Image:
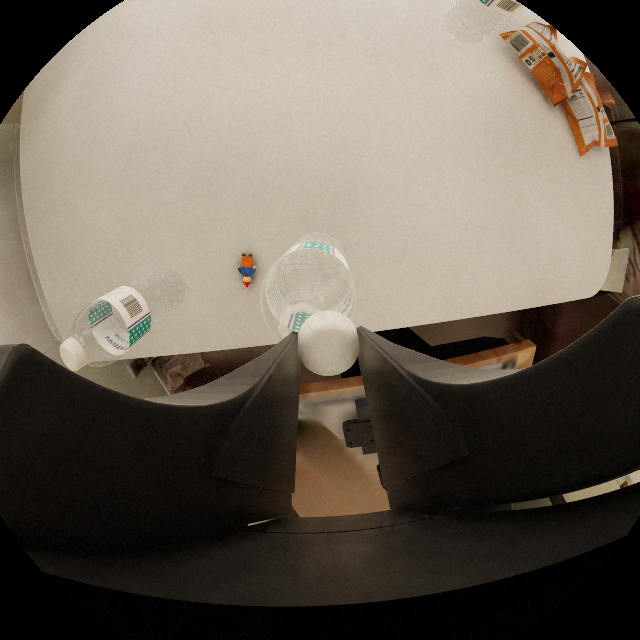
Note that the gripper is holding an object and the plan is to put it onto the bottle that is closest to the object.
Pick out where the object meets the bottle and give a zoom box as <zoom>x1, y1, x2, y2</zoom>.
<zoom>260, 280, 410, 430</zoom>
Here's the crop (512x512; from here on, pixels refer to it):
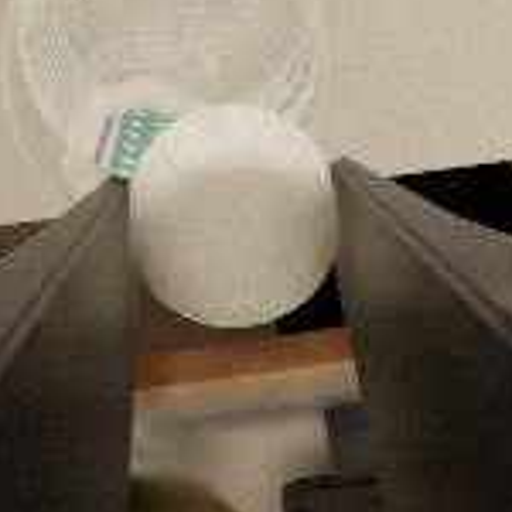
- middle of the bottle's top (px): (140, 171)
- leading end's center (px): (231, 201)
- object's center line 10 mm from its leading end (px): (234, 233)
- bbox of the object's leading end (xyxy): [130, 105, 332, 289]
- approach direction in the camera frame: [0.03, -0.41, 0.91]
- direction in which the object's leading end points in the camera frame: [-0.01, -0.35, 0.94]
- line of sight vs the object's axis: 25°
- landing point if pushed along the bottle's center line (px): (231, 184)
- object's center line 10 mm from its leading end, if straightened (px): (231, 238)
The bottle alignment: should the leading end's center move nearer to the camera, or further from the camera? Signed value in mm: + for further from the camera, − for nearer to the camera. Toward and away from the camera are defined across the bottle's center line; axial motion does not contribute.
-0.5
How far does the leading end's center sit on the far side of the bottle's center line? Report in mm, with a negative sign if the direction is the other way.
+0.5
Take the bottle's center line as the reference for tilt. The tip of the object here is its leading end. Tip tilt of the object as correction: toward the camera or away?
As correction, the tip should be tilted 4° toward the camera.
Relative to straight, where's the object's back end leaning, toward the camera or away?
It's leaning toward the camera.
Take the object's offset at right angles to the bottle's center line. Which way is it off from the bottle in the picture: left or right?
Right
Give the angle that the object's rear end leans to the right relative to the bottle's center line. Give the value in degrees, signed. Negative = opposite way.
+2
